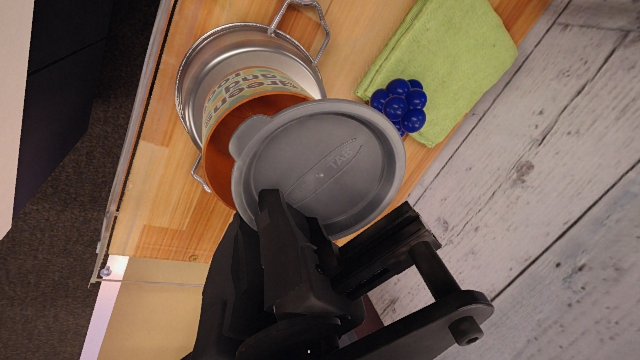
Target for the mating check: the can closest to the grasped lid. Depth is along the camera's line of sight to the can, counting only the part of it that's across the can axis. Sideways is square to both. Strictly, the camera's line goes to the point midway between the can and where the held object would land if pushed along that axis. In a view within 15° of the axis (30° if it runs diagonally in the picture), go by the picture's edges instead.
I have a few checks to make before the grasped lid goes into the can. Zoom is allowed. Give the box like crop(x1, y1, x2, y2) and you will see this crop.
crop(130, 0, 460, 330)
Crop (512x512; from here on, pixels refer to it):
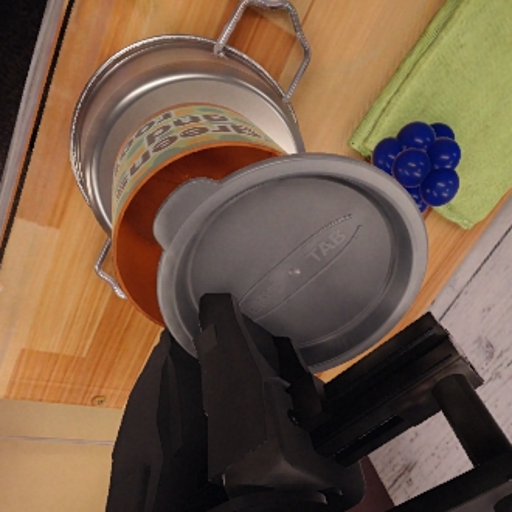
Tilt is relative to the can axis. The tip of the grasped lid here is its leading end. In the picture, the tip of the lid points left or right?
right
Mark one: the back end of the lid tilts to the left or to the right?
left
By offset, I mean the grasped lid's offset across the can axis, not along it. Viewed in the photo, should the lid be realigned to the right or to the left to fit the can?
Left
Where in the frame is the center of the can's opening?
(230, 252)
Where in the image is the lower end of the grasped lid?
(294, 272)
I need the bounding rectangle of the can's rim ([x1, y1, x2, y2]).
[116, 145, 327, 334]
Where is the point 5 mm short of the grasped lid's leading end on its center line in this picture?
(298, 284)
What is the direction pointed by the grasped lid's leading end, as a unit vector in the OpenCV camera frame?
[-0.22, -0.59, 0.78]
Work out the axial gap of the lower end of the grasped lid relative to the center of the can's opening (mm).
21.4
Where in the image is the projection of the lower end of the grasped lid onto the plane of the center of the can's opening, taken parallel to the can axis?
(270, 234)
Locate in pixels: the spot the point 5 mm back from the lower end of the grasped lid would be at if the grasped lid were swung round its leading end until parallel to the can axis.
(301, 283)
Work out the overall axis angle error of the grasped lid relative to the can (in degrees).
7.3
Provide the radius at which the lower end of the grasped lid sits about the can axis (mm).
12.5
